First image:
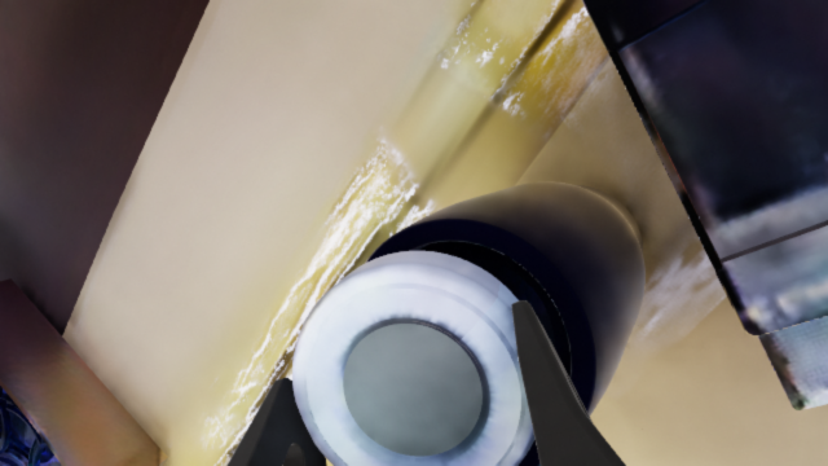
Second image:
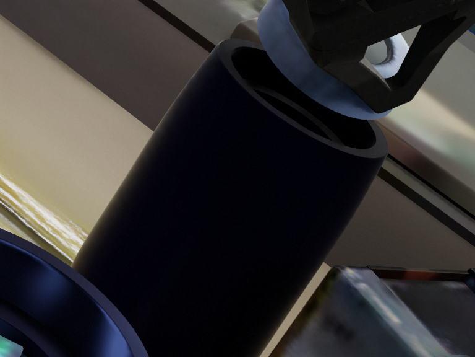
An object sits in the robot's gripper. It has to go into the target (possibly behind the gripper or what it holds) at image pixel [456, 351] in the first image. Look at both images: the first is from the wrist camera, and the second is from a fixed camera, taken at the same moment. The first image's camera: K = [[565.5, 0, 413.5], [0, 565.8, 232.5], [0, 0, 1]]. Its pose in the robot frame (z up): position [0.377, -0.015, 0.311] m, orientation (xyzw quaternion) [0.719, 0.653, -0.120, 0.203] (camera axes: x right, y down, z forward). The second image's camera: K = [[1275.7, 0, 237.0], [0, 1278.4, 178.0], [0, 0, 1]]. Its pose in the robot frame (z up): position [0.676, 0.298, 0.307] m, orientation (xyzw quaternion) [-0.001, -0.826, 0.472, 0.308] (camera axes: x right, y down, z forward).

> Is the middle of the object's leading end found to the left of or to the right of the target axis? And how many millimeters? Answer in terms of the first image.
3.0 mm left
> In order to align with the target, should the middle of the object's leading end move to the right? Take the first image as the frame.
yes
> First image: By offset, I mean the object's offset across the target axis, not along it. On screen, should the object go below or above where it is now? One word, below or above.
below
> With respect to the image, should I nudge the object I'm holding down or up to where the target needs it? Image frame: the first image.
down
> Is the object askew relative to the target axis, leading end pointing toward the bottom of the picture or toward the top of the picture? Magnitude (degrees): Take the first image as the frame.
2° up
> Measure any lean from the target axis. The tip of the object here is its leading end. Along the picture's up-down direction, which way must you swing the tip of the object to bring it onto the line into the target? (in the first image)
Downward
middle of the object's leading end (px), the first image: [422, 365]
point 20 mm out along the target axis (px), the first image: [426, 377]
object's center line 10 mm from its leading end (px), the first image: [414, 382]
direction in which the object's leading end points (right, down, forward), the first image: [0.21, -0.19, 0.96]
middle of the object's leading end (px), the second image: [327, 58]
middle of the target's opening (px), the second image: [304, 96]
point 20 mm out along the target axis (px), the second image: [333, 51]
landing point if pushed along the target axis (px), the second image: [304, 93]
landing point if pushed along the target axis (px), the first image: [446, 346]
